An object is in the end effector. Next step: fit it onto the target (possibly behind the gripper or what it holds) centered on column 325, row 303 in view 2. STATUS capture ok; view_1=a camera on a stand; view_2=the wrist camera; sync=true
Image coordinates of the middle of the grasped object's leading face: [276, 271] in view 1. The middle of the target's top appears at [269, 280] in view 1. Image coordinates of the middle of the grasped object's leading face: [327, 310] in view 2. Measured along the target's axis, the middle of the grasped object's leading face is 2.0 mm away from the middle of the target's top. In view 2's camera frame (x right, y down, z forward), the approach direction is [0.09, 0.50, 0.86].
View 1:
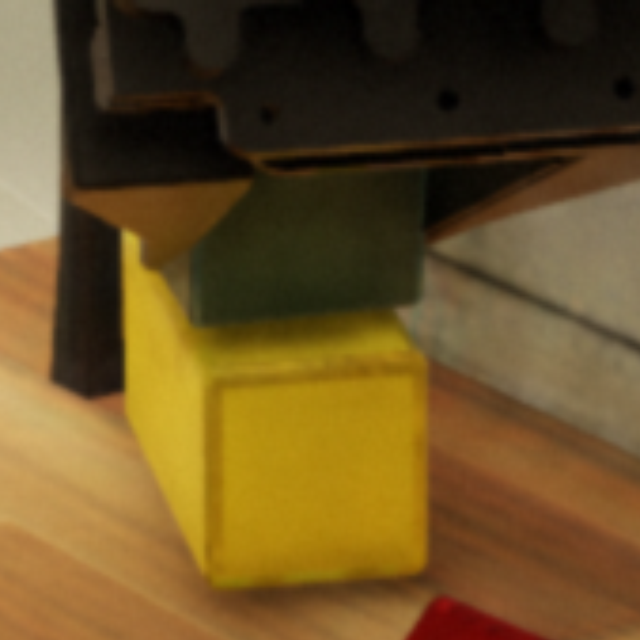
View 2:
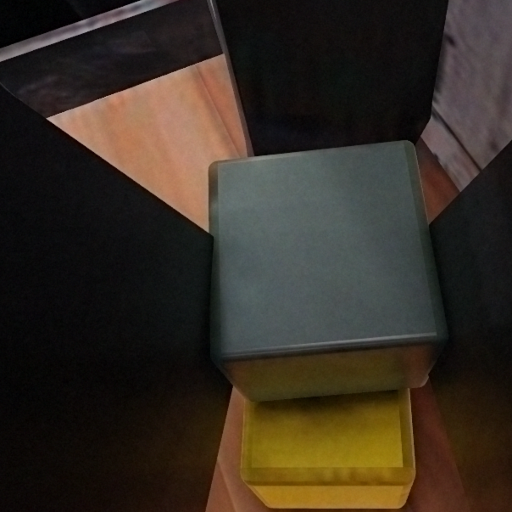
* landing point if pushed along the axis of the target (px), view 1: [276, 285]
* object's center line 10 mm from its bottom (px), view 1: [278, 197]
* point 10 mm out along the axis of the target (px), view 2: [321, 278]
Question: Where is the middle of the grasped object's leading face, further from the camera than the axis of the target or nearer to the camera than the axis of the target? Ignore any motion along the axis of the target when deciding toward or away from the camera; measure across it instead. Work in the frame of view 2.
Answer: nearer
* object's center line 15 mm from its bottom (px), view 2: [322, 279]
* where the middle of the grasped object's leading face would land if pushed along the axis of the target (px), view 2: [327, 315]
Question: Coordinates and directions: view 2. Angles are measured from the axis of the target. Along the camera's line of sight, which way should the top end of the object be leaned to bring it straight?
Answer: Away from the camera
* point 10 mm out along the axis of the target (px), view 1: [269, 204]
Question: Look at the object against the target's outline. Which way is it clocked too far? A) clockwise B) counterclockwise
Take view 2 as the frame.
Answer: B
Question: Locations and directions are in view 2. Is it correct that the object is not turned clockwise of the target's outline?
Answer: Yes
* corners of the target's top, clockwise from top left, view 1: [121, 211], [329, 196], [428, 354], [205, 371]
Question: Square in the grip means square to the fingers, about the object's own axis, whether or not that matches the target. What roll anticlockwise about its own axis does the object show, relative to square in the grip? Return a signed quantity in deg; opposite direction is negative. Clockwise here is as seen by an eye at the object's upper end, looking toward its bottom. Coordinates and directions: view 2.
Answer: 2
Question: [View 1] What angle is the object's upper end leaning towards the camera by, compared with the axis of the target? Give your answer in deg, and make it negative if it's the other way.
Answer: 6
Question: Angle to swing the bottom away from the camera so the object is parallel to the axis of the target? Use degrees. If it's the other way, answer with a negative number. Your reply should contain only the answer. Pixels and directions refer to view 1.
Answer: -6
